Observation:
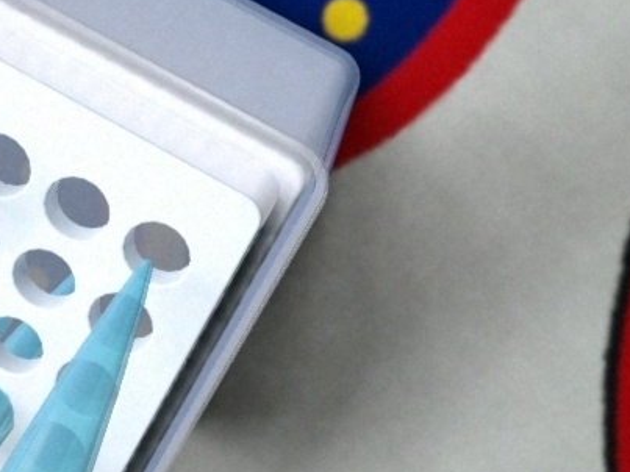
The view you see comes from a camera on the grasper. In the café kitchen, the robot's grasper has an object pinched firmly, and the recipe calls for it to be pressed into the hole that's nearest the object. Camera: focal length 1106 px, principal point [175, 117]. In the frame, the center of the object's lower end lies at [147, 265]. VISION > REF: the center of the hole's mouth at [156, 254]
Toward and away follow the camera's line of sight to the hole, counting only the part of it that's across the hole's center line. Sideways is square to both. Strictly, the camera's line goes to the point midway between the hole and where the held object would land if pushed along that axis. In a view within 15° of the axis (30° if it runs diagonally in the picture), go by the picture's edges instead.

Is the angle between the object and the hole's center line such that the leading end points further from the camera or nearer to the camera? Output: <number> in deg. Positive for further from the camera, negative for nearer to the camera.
+4
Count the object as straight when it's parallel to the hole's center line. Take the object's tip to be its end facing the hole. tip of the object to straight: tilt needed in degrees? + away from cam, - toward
-4°
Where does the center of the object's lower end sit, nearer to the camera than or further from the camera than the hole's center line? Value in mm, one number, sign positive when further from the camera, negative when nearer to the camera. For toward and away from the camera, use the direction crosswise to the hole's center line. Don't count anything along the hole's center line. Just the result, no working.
+0.4
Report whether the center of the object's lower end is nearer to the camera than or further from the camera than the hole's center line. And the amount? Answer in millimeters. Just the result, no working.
0.4 mm further
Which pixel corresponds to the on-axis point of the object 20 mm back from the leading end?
[104, 354]
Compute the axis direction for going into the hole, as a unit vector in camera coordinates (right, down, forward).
[0.27, -0.31, 0.91]
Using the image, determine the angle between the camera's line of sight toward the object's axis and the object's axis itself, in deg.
28
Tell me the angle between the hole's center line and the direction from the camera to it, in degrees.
31
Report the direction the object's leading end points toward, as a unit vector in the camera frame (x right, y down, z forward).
[0.18, -0.30, 0.94]
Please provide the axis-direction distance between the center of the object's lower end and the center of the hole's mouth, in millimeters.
2.4
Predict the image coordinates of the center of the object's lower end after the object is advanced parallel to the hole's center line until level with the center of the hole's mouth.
[153, 256]
